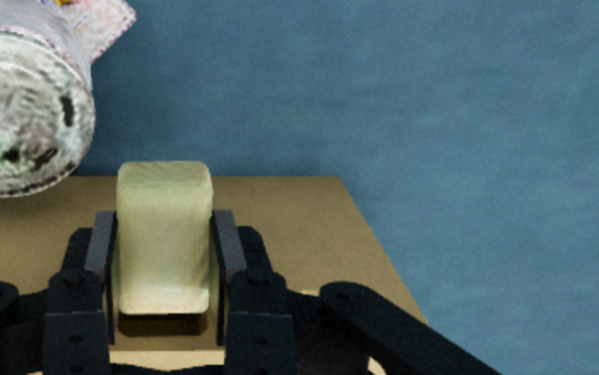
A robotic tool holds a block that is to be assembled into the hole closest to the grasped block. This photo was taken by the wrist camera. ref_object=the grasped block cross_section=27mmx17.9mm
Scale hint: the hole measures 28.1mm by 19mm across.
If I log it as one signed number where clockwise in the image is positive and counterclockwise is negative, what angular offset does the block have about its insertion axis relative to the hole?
7°
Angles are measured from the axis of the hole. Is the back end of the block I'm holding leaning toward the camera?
No.
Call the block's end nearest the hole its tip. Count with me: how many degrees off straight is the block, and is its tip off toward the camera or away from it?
14 degrees, toward the camera.
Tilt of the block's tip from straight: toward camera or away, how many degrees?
Toward, 14°
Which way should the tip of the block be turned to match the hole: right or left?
Left
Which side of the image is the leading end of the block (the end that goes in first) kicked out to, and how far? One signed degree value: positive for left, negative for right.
-8°
